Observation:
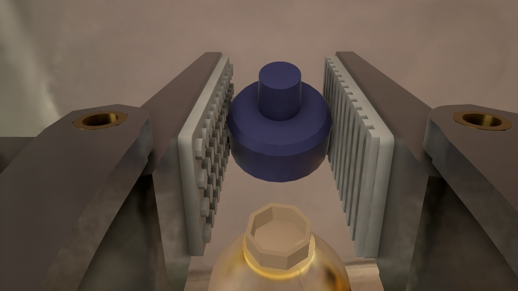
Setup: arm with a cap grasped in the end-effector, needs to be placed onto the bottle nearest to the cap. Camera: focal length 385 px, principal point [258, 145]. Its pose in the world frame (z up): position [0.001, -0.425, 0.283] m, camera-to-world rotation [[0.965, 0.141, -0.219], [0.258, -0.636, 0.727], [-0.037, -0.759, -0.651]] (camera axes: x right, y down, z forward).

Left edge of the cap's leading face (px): [229, 141]
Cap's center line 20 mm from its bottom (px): [279, 82]
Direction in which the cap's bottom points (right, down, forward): [0.03, 0.64, 0.77]
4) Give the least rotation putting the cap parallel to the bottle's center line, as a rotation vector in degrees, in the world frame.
[-9, -3, 0]
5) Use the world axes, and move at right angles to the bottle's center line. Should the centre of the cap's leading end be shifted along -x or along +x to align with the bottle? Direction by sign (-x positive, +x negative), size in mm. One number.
-1
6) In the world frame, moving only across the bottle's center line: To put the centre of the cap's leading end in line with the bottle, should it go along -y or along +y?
-y
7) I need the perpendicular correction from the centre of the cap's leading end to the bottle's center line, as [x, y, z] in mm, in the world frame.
[1.1, -5.0, 0.0]
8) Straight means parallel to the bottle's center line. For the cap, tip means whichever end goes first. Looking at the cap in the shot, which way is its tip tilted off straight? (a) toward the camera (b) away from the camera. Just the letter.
b
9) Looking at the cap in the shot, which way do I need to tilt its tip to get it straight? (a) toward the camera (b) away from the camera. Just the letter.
a
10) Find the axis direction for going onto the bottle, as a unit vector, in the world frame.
[0.00, 0.00, -1.00]
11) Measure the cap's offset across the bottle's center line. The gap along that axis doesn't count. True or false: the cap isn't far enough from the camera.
False
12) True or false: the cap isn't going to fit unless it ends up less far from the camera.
True
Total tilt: 9.8°
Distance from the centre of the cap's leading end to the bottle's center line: 5 mm
